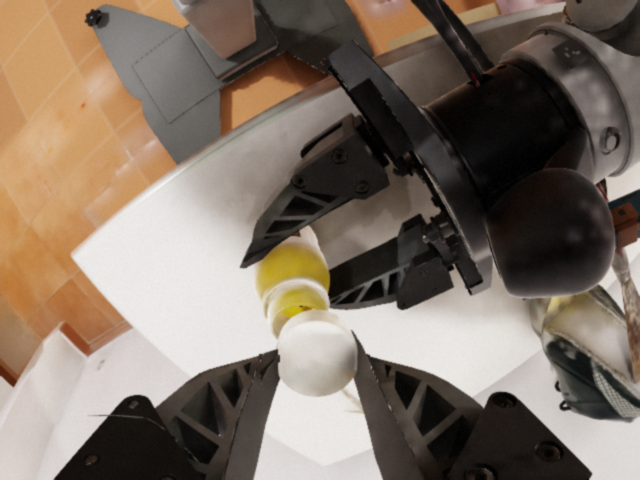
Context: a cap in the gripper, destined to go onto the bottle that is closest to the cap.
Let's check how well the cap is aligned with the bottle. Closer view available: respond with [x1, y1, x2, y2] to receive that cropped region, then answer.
[220, 270, 370, 420]
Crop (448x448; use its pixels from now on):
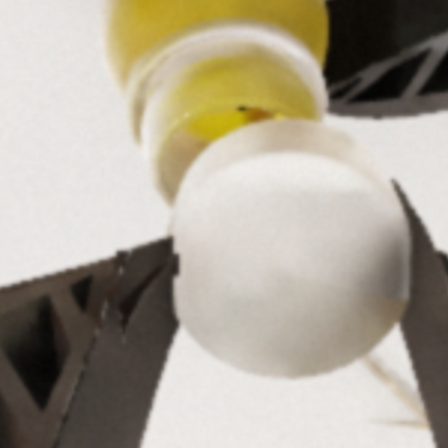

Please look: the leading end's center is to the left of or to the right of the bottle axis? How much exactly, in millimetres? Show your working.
Leading end at (287, 226), bottle at (242, 172)
Gap along the axis ≈ 11.8 mm
Pushed straight on, it lands at (274, 170)
Its miss has a component of 31.8 px right
Scale that way ≈ 6.81 px/mm
Offset = 31.8 / 6.81 = 4.7 mm
Final answer: 4.7 mm right

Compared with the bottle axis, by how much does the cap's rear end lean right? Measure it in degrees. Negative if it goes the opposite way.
-4

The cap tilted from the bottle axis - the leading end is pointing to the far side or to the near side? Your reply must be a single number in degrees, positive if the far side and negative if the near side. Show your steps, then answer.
If it were straight, the cap would be seen about 46° from end-on
It's seen about 21° from end-on
Its rear end leans 46 - 21 = 25° to the near side, so its leading end points to the far side
Final answer: 25
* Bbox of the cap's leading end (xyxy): [173, 117, 400, 326]
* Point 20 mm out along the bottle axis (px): (261, 272)
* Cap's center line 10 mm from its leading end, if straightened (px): (299, 279)
